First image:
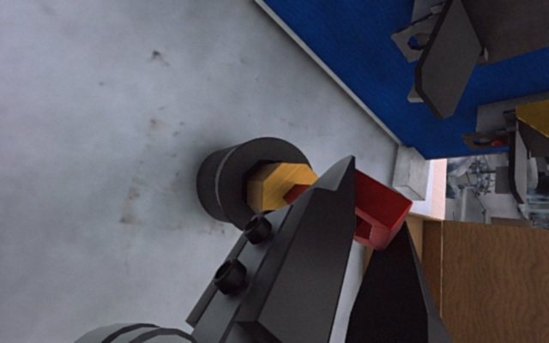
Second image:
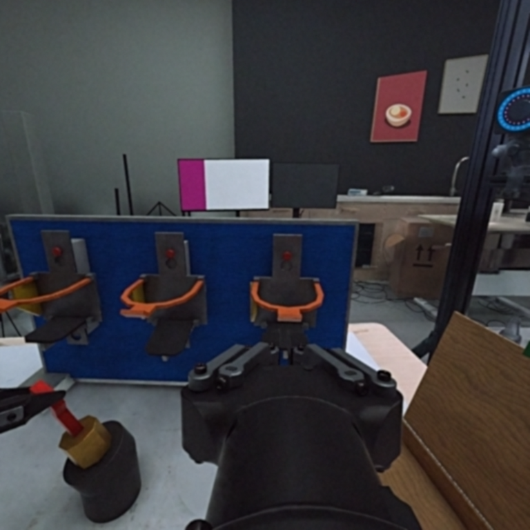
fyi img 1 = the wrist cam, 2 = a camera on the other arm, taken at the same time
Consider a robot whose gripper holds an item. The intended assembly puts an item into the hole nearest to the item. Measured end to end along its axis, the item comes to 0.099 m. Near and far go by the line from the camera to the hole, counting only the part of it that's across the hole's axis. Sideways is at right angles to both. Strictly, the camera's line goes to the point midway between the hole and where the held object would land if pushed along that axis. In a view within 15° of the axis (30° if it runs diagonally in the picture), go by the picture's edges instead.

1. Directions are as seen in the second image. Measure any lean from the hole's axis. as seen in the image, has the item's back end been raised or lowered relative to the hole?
it's been raised.
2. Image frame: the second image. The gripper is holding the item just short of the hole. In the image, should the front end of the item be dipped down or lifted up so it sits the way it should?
up
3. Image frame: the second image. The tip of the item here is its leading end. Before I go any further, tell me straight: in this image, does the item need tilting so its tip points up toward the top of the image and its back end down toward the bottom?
Yes
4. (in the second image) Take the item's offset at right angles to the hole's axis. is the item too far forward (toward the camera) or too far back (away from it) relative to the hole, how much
too far forward, 4 mm
